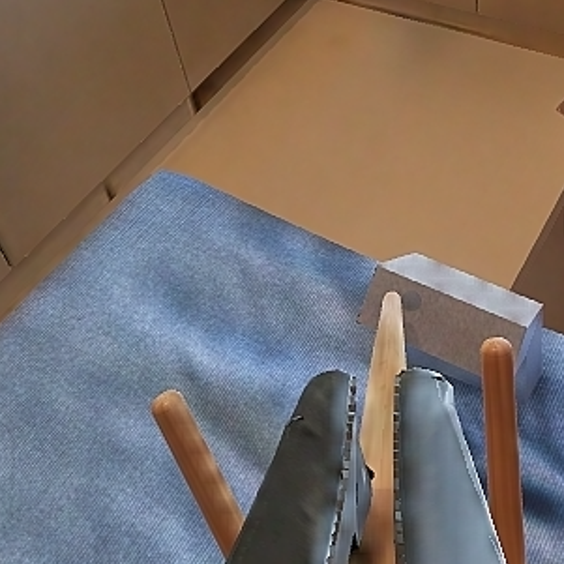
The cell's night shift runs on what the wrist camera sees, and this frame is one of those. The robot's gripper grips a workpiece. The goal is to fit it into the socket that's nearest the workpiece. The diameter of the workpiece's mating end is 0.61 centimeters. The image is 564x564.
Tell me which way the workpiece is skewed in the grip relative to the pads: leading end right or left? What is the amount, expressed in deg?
left, 1°

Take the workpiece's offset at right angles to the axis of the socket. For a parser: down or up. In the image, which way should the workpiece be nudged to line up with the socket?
down

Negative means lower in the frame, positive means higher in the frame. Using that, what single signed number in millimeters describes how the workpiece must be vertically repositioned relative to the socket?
-1 mm

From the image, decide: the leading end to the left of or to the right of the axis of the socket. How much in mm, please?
left, 4 mm

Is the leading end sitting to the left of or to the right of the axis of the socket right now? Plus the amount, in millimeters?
left, 4 mm

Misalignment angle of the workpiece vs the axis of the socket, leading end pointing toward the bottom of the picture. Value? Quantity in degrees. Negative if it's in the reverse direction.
0

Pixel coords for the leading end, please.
(392, 300)

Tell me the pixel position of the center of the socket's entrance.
(411, 301)

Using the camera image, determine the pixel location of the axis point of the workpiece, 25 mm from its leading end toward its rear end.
(391, 310)

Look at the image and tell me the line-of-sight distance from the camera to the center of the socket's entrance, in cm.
31.9 cm

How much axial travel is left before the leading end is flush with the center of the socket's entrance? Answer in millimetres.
Can't tell exactly from nearly end-on: probably 0 to 19 mm. A look from the side would settle it.

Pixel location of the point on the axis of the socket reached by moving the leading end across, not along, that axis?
(405, 304)

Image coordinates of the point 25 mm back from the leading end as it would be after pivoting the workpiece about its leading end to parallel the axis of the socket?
(372, 310)

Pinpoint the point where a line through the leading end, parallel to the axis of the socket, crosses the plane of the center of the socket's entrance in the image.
(398, 297)
